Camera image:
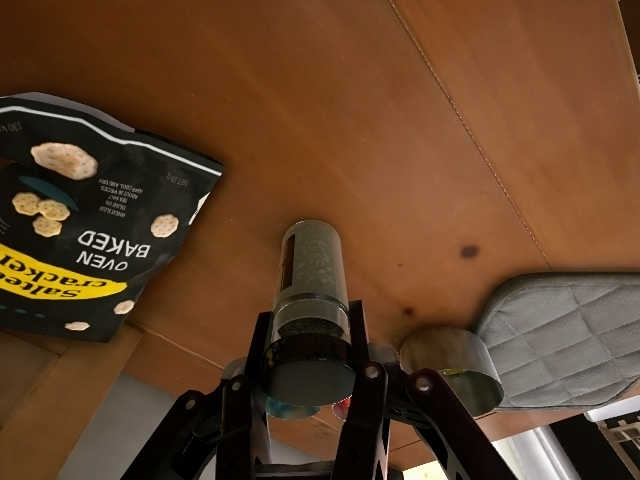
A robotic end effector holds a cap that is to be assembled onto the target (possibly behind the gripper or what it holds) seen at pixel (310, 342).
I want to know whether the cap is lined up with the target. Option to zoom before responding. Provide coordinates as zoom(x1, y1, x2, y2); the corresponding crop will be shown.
zoom(240, 270, 410, 440)
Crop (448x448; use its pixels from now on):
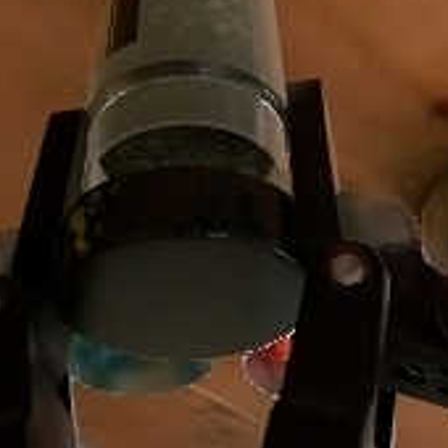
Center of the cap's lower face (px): [185, 236]
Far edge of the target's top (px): [185, 251]

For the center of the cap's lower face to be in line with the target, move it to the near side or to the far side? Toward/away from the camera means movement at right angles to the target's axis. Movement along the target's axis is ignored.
Far side

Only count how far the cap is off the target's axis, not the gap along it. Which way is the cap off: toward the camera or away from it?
Toward the camera, 2.8 mm.
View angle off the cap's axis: 61°

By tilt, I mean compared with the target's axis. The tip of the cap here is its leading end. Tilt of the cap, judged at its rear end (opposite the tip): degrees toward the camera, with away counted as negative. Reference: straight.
-4°

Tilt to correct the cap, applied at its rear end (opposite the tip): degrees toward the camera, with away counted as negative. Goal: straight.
4°
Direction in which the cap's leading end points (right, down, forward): [-0.02, -0.63, 0.78]
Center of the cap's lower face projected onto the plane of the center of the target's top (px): [186, 181]
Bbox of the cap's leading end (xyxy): [60, 163, 309, 295]
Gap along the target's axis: 11.8 mm
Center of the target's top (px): [186, 190]
